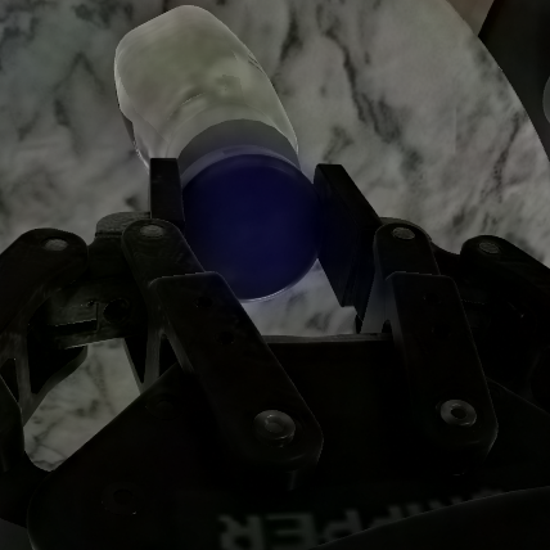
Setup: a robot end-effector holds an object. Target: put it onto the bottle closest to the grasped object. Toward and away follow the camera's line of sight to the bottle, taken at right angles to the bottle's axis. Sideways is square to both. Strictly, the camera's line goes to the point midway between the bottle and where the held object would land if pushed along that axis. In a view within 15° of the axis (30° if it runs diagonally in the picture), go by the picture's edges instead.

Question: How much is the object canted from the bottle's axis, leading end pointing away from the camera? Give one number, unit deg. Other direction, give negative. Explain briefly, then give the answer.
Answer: Leading end at [240, 214]
10 mm back along its center line: [245, 225]
If it were straight, that would be at [247, 230]
The difference has a component of 5.1 px nearer to the camera
At about 3.4 px/mm, that's 5.1 / 3.4 = 1.5 mm
Its tail end leans asin(1.5 / 10) = 9° that way, so its leading end points further from the camera
Final answer: +9
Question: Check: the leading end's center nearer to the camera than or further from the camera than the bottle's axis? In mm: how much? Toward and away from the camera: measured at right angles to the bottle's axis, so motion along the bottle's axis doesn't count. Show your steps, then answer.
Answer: Leading end at [240, 214], bottle at [237, 182]
Gap along the axis ≈ 4.5 mm
Pushed straight on, it lands at [236, 208]
Its miss has a component of 22.7 px further from the camera
Scale that way ≈ 3.27 px/mm
Offset = 22.7 / 3.27 = 6.9 mm
Final answer: Further, 6.9 mm
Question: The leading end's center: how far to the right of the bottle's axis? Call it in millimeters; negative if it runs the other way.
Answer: -3.5
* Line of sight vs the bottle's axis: 24°
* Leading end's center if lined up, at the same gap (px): [240, 188]
